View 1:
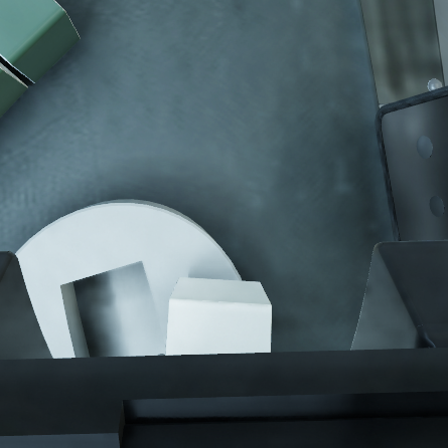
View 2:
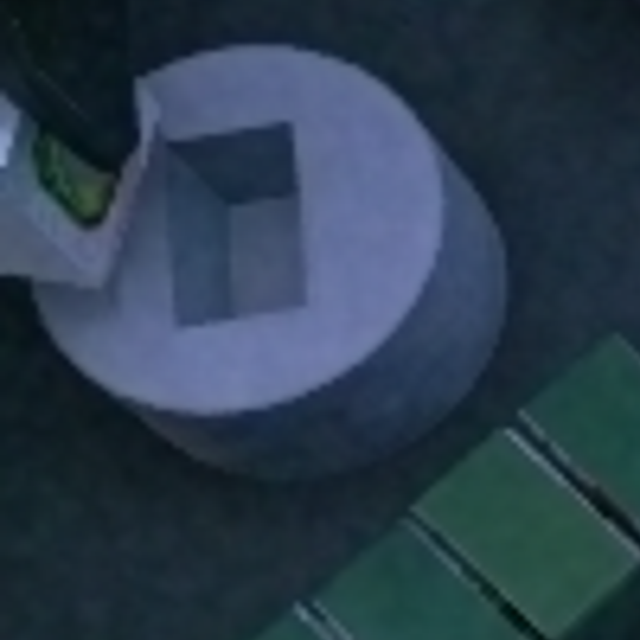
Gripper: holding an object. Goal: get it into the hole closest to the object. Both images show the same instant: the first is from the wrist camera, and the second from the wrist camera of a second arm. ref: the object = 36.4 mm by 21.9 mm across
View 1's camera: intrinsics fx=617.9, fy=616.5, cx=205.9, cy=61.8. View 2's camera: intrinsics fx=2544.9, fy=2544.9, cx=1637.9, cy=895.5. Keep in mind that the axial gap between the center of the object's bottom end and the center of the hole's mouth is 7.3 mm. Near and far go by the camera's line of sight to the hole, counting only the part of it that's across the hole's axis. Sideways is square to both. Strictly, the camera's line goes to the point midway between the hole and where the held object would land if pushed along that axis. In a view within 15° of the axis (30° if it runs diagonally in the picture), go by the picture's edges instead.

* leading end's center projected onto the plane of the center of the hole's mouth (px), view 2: [96, 209]
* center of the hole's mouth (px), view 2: [234, 224]
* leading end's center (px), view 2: [72, 188]
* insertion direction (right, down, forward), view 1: [-0.08, 0.18, 0.98]
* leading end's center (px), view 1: [215, 353]
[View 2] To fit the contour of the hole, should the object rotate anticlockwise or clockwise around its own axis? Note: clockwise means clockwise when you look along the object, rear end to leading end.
anticlockwise
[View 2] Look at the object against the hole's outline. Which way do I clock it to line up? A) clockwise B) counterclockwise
B
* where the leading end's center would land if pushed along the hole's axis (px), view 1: [213, 345]
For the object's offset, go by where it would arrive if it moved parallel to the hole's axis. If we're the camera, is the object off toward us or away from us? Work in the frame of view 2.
away from us
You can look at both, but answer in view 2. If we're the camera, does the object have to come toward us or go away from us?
toward us
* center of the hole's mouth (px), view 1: [118, 344]
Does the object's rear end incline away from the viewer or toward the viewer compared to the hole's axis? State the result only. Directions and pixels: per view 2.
toward
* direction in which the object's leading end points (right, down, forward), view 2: [-0.11, 0.22, 0.97]
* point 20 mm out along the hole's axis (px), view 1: [113, 367]
